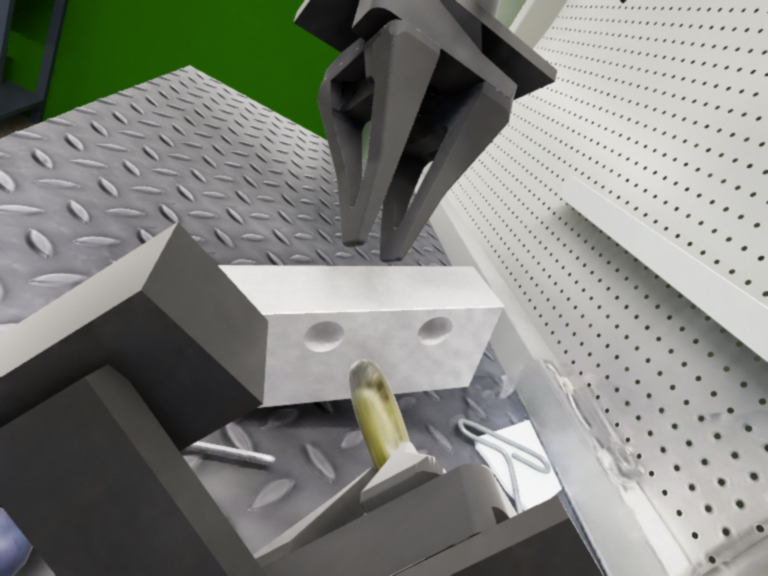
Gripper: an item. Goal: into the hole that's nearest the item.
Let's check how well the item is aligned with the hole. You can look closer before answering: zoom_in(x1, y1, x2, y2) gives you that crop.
zoom_in(260, 310, 490, 540)
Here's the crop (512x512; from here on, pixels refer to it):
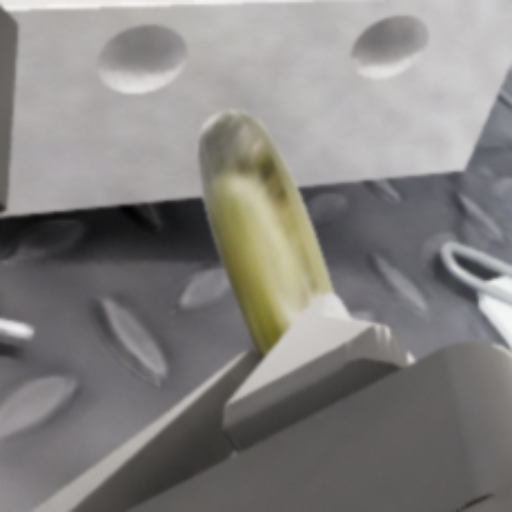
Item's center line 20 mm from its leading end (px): [254, 205]
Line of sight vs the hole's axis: 44°
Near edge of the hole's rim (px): [131, 27]
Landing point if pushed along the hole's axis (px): [208, 74]
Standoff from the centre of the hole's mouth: 15.2 mm
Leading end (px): [225, 123]
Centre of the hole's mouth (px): [142, 59]
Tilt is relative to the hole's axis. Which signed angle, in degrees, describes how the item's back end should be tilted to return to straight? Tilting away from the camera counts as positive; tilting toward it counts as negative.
-9°
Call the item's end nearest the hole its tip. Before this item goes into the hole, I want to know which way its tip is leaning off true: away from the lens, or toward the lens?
Toward the lens
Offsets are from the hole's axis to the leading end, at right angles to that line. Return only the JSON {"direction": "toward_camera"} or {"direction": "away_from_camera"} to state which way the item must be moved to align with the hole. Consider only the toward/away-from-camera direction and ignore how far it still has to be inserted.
{"direction": "toward_camera"}
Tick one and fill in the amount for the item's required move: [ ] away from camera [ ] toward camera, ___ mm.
Toward camera, 10.5 mm
